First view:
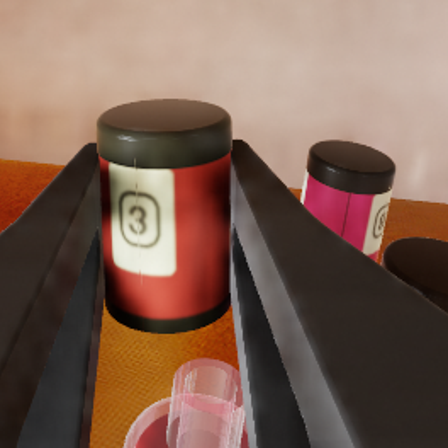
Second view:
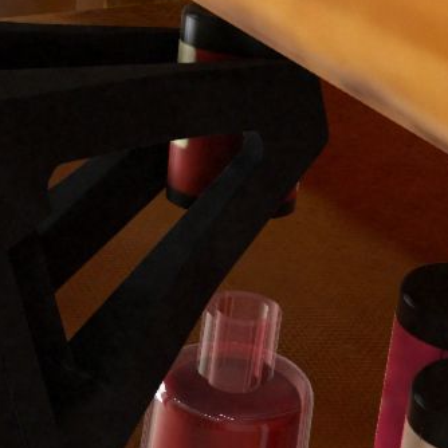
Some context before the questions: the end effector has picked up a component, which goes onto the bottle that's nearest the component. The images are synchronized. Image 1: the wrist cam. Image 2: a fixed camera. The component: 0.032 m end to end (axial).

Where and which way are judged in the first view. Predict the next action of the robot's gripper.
Swing the component's top 8° right and 4° closer to the camera, pivoting on its bottom. Move the component 9 mm right. Then guide it straight on.
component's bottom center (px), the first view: [168, 296]
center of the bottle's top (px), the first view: [211, 384]
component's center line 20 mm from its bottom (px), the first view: [165, 183]
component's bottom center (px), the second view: [230, 201]
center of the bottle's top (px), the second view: [243, 308]
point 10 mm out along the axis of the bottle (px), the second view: [250, 253]
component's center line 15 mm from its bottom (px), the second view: [240, 113]
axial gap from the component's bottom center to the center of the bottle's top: 15 mm
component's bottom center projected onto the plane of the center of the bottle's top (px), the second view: [220, 284]
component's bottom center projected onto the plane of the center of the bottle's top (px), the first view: [159, 373]
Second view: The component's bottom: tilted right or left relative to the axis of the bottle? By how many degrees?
1° right
